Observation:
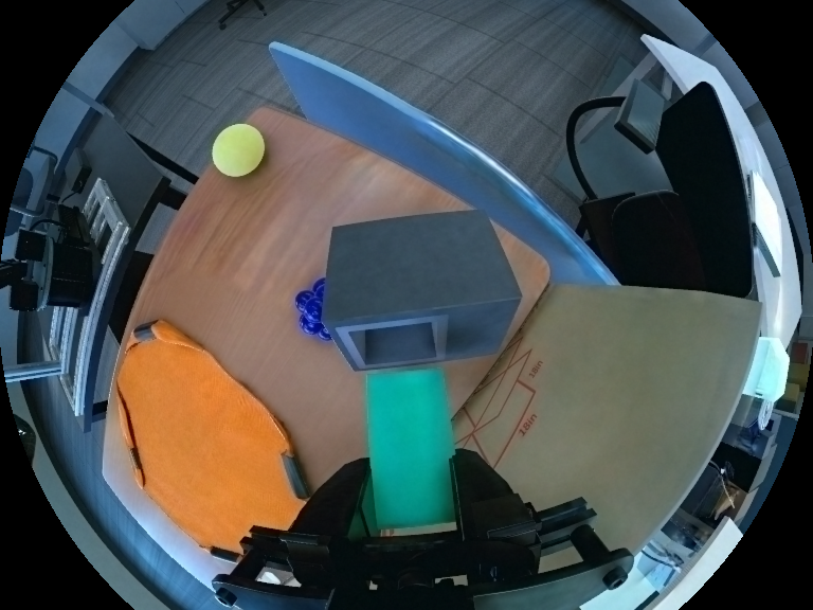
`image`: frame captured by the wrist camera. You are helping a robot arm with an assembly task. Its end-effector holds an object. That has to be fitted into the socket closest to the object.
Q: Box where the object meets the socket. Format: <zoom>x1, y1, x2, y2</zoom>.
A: <zoom>250, 250, 560, 560</zoom>
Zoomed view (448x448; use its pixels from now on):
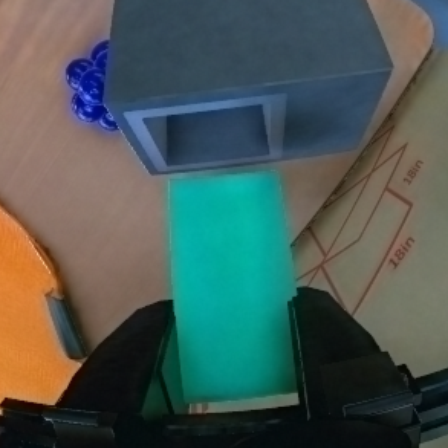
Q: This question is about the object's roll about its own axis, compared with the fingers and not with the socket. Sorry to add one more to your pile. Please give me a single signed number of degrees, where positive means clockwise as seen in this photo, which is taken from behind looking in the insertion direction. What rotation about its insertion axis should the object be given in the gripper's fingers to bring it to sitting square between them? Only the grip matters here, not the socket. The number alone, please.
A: -8
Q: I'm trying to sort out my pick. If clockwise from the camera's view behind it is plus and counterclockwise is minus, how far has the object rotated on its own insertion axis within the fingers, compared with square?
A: 8°
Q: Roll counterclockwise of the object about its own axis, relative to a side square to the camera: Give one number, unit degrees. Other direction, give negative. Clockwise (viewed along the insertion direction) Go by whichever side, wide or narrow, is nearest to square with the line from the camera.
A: -2
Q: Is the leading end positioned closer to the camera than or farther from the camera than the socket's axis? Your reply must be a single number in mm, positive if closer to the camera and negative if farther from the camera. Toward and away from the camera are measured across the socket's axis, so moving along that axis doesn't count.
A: -6
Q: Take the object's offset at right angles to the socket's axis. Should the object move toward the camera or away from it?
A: toward
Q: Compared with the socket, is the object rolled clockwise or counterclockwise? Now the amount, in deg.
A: Clockwise, 5 degrees
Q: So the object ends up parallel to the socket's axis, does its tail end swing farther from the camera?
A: Yes
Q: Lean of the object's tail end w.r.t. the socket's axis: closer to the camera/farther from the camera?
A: Closer
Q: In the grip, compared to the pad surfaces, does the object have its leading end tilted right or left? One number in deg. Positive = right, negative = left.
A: 0
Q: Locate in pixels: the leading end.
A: (223, 193)
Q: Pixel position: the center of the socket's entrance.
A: (212, 139)
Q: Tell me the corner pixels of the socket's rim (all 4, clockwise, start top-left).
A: (141, 118), (271, 102), (269, 154), (167, 166)
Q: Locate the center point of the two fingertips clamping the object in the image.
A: (240, 326)
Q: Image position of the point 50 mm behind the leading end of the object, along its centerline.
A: (240, 359)
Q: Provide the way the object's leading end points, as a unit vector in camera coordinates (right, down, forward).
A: [-0.09, -0.79, 0.61]
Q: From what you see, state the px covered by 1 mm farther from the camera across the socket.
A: 1.5
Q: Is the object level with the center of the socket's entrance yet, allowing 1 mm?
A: No
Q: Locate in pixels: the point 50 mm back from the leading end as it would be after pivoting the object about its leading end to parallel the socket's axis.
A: (239, 358)
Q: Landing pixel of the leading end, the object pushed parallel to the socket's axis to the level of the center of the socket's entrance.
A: (219, 146)
